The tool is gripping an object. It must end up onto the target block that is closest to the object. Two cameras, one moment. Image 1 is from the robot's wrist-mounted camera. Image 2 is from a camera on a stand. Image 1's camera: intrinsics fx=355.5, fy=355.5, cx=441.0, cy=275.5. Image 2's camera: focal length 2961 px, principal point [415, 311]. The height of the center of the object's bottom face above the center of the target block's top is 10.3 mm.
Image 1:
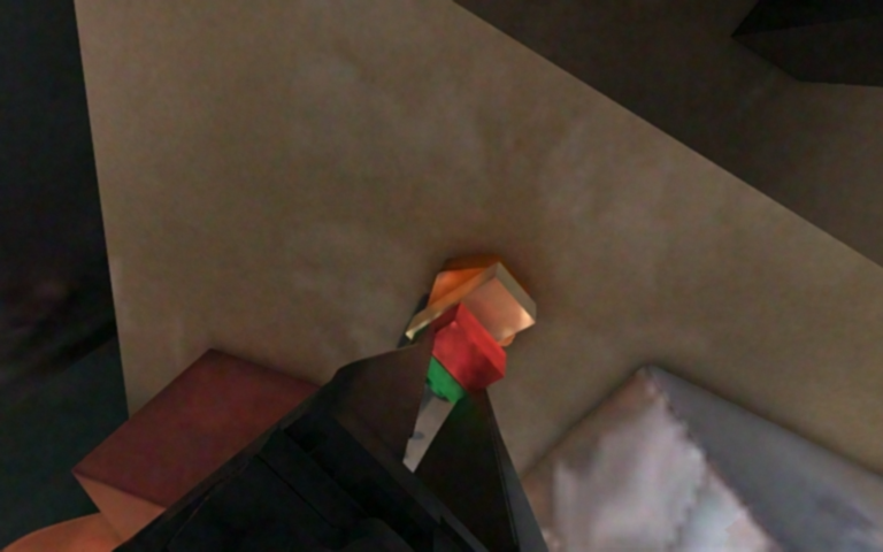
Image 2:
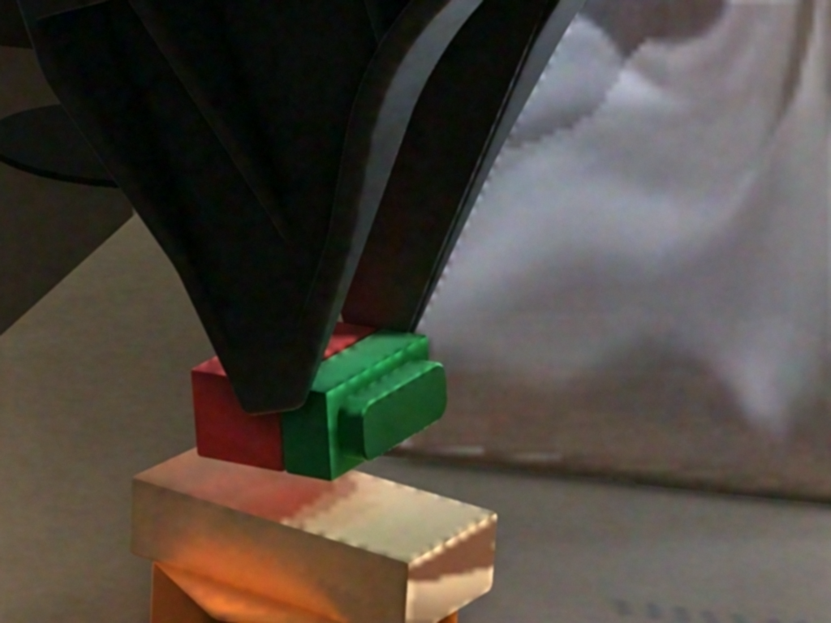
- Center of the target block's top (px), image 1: [465, 328]
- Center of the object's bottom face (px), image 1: [459, 342]
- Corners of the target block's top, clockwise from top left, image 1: [403, 333], [495, 276], [537, 323], [442, 371]
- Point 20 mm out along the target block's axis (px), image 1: [457, 358]
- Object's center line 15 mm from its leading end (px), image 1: [454, 363]
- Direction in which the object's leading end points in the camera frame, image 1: [0.21, -0.41, 0.89]
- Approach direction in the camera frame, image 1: [0.24, -0.50, 0.83]
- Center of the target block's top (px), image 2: [313, 492]
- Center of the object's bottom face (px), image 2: [315, 439]
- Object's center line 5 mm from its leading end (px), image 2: [314, 411]
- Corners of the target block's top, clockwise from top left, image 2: [127, 475], [226, 429], [500, 510], [409, 562]
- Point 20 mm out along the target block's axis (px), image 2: [319, 384]
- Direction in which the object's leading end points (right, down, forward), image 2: [0.05, 0.95, 0.32]
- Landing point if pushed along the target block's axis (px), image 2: [312, 494]
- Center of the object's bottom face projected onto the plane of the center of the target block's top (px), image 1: [464, 328]
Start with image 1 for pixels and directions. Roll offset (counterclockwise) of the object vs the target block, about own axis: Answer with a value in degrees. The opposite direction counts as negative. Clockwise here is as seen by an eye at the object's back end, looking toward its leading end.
0
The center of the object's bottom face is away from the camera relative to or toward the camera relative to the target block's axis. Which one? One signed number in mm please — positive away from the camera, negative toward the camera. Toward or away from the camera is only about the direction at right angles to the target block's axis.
-0.1
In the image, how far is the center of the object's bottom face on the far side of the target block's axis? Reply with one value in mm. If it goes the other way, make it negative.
-0.1
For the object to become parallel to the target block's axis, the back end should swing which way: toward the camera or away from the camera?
Away
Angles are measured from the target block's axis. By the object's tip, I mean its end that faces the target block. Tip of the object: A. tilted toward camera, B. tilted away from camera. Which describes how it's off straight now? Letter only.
B
